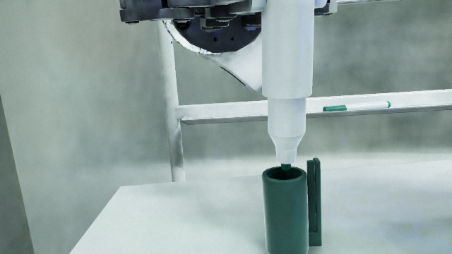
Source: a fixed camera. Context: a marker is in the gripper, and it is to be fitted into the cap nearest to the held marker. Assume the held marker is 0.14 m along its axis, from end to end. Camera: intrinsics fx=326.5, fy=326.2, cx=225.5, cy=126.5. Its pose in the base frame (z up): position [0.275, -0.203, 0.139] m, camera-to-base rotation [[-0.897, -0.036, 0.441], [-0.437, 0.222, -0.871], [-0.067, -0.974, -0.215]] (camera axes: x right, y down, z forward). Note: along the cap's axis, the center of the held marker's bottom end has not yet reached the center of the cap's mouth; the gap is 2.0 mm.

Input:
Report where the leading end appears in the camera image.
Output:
(286, 170)
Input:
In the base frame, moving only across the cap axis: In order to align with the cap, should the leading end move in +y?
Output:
No
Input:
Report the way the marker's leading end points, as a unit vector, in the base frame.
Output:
[0.06, -0.08, -1.00]
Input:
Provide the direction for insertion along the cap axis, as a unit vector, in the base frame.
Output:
[0.00, 0.00, -1.00]
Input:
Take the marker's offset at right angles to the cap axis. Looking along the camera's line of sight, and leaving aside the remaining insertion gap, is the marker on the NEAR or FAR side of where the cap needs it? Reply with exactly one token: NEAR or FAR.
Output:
NEAR
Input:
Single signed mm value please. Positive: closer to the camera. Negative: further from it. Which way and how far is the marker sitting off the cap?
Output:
2
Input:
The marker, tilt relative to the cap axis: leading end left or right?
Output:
Left
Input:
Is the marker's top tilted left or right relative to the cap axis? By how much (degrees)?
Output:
Right, 2°
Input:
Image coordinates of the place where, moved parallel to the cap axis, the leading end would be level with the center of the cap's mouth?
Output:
(286, 175)
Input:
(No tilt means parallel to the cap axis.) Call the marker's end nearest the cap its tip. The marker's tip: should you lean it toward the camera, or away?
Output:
toward
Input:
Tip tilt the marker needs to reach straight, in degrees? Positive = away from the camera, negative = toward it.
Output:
-5°
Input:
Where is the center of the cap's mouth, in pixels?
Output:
(283, 173)
